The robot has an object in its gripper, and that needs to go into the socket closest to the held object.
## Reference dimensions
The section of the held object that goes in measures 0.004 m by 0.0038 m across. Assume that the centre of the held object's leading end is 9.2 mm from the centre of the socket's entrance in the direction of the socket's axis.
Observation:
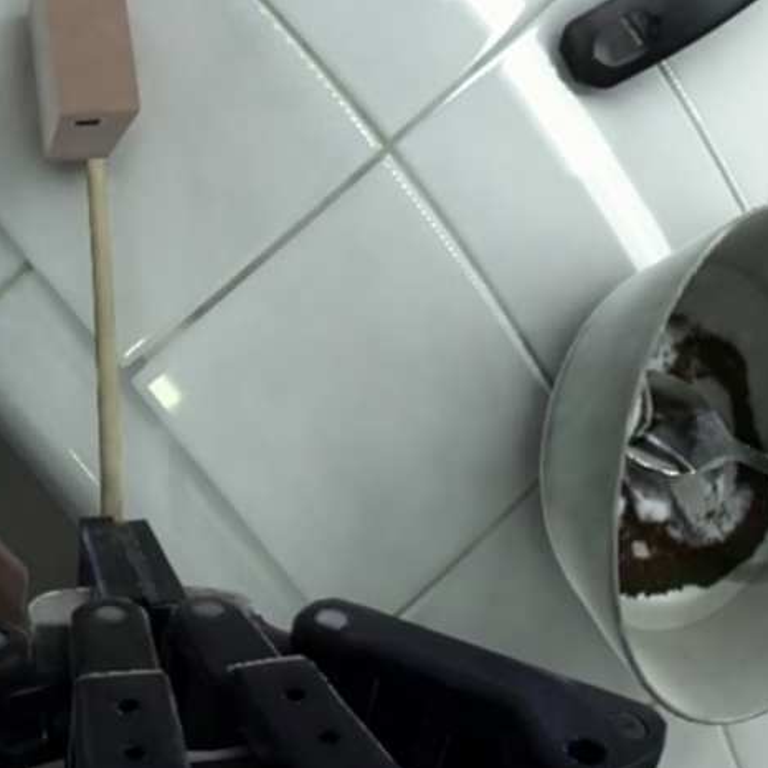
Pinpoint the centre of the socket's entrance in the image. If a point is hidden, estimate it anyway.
[87, 122]

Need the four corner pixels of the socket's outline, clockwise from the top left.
[75, 120], [102, 118], [99, 124], [73, 126]

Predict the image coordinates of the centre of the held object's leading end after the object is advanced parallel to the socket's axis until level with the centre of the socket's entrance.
[90, 122]

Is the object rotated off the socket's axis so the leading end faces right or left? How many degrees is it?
right, 2°

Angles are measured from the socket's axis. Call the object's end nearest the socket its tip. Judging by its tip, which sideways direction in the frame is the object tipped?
Right

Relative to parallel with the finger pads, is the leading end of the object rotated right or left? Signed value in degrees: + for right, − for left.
0

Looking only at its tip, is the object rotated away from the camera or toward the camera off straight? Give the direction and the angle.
Away from the camera, 15°

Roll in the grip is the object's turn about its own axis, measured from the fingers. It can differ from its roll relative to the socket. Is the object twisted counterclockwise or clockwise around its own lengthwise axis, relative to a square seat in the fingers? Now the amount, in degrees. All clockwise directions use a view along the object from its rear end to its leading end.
Unclear from this view: somewhere between 15° clockwise and 28° counterclockwise. A closer look or another angle would help.

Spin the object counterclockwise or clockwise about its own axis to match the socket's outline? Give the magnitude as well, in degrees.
Unclear from this view: probably between 39° clockwise and 3° counterclockwise. A closer look or another angle would help.
